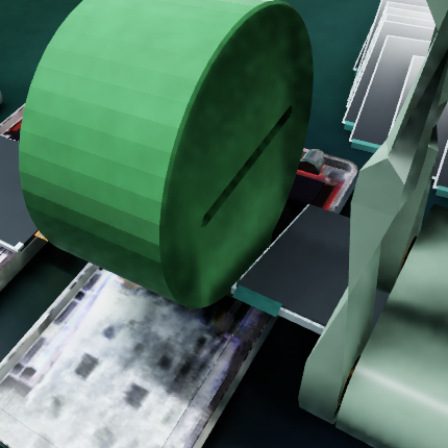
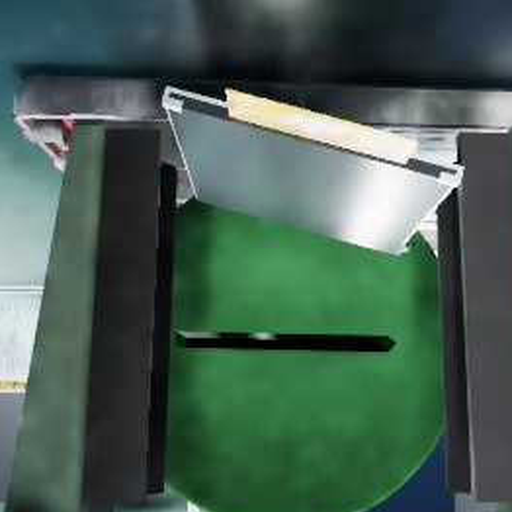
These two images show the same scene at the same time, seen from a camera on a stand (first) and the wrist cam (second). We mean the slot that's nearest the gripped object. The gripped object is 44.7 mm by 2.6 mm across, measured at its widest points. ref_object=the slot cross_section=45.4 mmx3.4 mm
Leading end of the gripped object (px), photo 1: (270, 245)
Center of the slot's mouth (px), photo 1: (250, 162)
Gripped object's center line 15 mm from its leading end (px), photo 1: (327, 267)
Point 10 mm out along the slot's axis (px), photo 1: (290, 174)
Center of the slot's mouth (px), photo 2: (286, 341)
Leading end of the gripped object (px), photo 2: (301, 224)
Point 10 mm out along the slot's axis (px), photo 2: (286, 339)
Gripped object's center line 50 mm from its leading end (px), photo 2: (311, 157)
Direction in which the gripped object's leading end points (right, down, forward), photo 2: [-0.04, 0.24, 0.97]
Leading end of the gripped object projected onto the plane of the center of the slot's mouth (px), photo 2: (301, 229)
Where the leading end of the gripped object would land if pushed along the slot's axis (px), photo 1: (249, 237)
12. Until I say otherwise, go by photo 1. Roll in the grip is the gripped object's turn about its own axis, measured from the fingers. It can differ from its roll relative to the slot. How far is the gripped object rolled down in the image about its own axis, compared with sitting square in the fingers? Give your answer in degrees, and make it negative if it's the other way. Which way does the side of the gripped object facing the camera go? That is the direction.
-15
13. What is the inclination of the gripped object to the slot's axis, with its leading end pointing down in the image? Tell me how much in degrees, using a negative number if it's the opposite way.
-1
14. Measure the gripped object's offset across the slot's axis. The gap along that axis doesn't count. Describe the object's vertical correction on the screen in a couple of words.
Move it up
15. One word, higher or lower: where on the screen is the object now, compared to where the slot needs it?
lower
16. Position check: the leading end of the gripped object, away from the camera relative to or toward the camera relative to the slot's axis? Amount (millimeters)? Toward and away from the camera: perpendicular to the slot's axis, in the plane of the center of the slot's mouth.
Away, 16.1 mm
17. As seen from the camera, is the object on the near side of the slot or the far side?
far
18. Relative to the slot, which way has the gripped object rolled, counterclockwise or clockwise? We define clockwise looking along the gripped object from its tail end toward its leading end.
Clockwise
